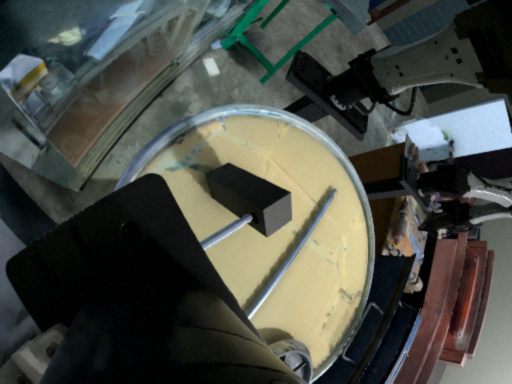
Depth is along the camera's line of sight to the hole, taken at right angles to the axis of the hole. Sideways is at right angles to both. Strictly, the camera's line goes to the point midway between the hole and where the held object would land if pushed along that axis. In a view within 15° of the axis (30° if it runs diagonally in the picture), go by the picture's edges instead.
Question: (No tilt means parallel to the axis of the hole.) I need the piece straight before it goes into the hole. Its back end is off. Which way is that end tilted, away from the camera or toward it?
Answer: Away from the camera.

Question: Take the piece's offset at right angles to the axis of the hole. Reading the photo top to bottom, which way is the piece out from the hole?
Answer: Toward the top

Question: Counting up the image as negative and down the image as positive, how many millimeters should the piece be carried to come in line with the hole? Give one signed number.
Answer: +2.3 mm

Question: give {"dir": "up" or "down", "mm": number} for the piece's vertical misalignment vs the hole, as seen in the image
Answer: {"dir": "up", "mm": 2.3}
